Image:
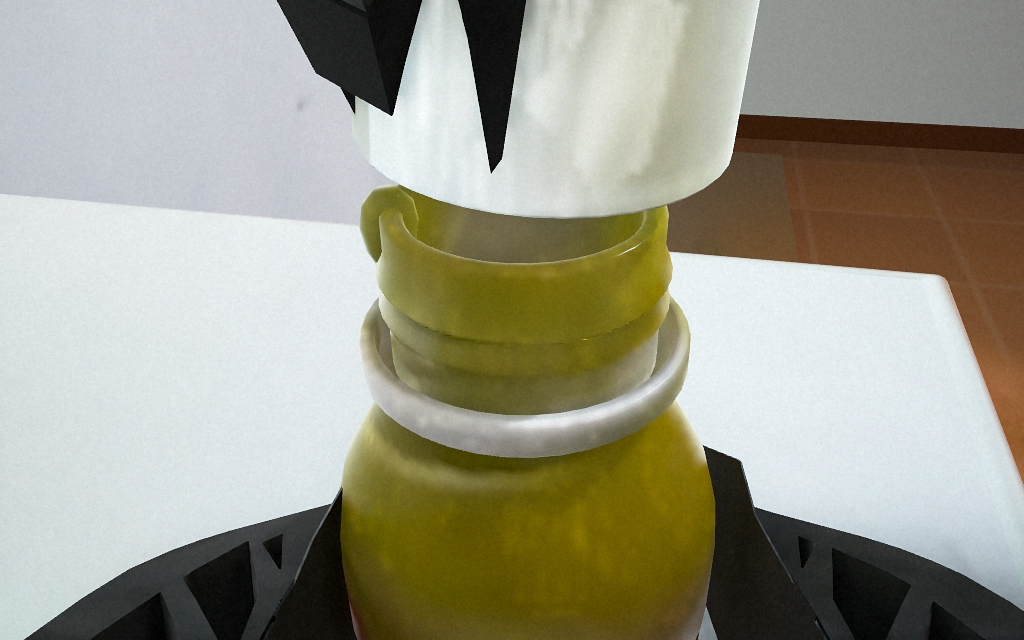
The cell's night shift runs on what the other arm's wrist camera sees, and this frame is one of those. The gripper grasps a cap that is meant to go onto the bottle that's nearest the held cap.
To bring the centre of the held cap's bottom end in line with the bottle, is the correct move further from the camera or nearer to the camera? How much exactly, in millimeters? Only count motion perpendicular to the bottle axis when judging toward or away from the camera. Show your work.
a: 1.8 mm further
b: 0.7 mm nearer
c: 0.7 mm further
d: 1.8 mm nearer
Bottom at (541, 132), bottle at (513, 198)
Gap along the axis ≈ 6.9 mm
Pushed straight on, it lands at (541, 206)
Its miss has a component of 8.7 px nearer to the camera
Scale that way ≈ 4.86 px/mm
Offset = 8.7 / 4.86 = 1.8 mm
Answer: a

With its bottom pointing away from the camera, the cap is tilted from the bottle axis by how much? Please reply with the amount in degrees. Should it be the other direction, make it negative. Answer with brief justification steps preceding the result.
Bottom at (541, 132)
10 mm back along its center line: (549, 10)
If it were straight, that would be at (542, 9)
The difference has a component of 0.9 px nearer to the camera
At about 3.27 px/mm, that's 0.9 / 3.27 = 0.3 mm
Its rear end leans asin(0.3 / 10) = 2° that way, so its bottom points further from the camera
Answer: +2

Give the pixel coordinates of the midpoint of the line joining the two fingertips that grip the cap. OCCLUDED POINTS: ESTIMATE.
(524, 117)

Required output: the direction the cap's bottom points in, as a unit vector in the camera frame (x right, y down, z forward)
[-0.04, 0.83, 0.56]

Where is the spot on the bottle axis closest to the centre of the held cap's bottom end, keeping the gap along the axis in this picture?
(512, 124)

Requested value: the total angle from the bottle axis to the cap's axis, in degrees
4°
